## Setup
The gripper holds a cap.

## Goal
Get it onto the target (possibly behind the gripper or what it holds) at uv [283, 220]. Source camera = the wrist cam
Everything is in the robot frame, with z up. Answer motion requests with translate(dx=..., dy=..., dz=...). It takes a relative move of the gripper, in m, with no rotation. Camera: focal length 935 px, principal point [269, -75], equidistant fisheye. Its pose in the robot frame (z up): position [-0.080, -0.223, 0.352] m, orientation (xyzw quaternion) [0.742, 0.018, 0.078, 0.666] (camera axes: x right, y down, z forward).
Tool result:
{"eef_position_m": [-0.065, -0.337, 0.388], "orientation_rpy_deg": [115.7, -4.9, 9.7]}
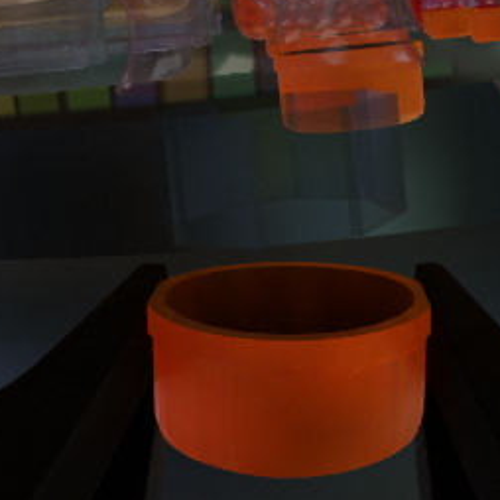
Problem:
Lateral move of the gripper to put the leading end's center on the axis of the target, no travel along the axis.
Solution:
translate(dx=0.000, dy=0.003, dz=0.000)
